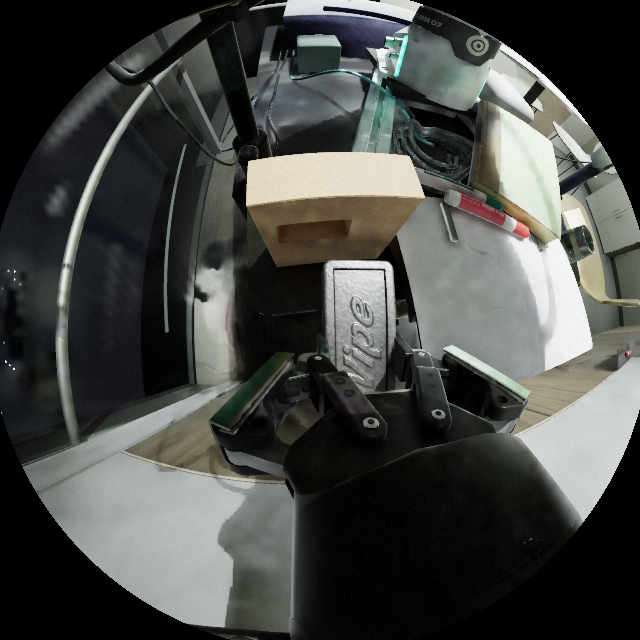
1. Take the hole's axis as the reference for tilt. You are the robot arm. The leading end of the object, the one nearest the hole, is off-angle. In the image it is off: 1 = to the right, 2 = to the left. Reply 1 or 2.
1
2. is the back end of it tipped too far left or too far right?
left
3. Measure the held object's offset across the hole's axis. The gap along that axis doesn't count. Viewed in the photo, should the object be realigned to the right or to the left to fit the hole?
Left
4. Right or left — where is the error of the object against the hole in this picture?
Right
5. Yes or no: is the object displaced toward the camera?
No
